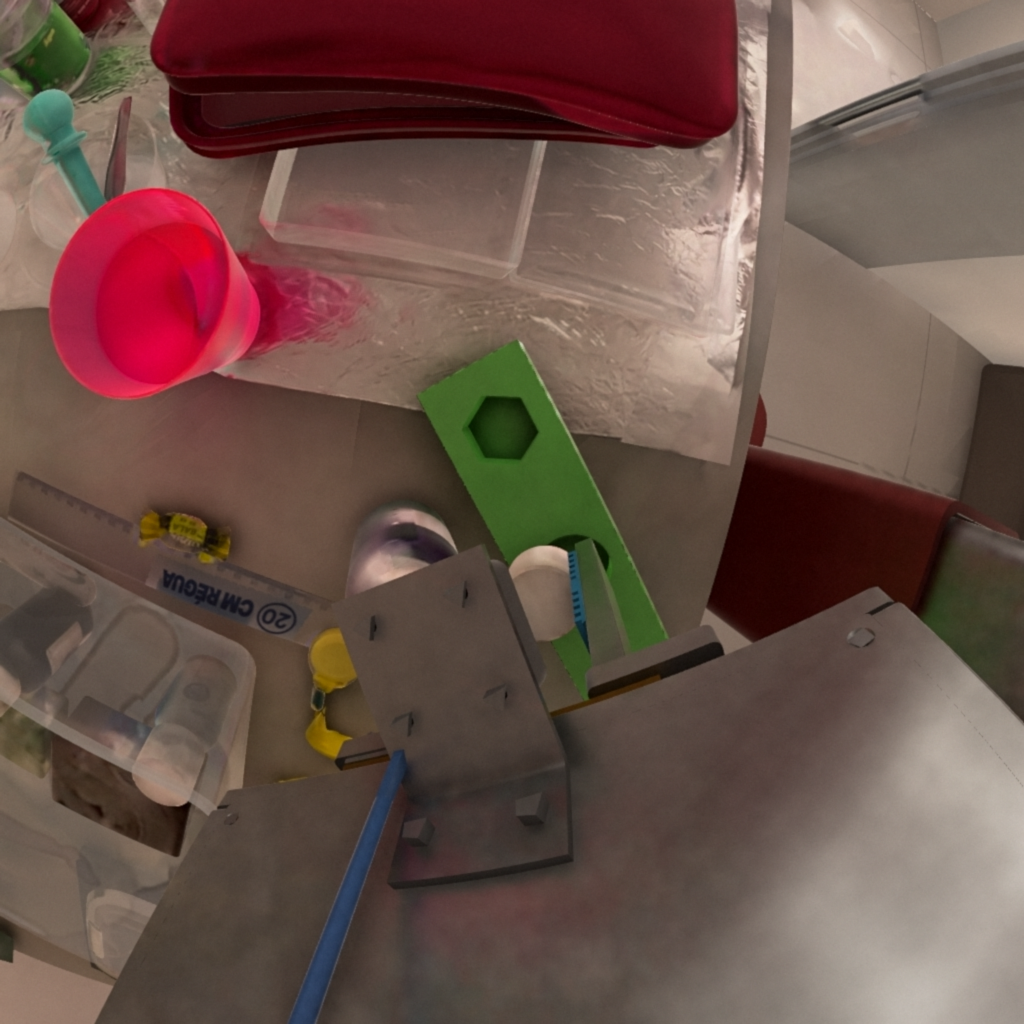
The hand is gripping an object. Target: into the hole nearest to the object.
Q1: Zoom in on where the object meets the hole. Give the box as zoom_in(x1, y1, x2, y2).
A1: zoom_in(450, 450, 650, 650)
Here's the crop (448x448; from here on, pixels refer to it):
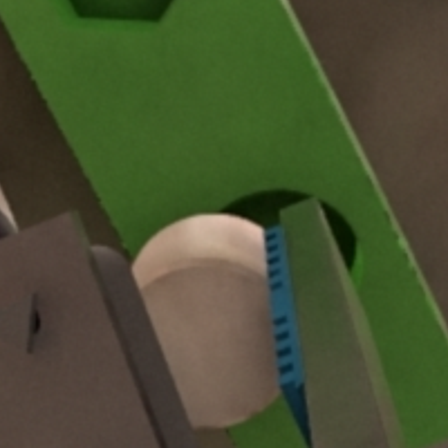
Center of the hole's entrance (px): [276, 270]
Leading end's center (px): [212, 294]
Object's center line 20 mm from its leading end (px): [203, 339]
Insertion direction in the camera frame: [0.11, -0.23, 0.97]
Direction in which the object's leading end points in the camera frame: [0.12, -0.20, 0.97]
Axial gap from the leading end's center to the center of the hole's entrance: 23.2 mm
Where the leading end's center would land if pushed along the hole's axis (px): [218, 248]
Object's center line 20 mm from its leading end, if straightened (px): [205, 343]
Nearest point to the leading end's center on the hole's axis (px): [277, 318]
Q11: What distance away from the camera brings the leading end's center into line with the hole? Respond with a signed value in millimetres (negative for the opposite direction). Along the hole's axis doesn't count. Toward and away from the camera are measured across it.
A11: +3.6
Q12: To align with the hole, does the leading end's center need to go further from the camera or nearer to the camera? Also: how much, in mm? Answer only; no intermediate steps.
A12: Further, 3.6 mm
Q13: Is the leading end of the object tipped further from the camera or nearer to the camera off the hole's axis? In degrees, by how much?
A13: Further, 2°
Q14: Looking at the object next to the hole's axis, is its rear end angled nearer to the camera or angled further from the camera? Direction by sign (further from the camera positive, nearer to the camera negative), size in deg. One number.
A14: -2
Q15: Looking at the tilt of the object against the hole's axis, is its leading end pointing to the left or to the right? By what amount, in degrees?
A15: Right, 1°
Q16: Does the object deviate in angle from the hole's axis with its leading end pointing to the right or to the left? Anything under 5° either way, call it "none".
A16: none
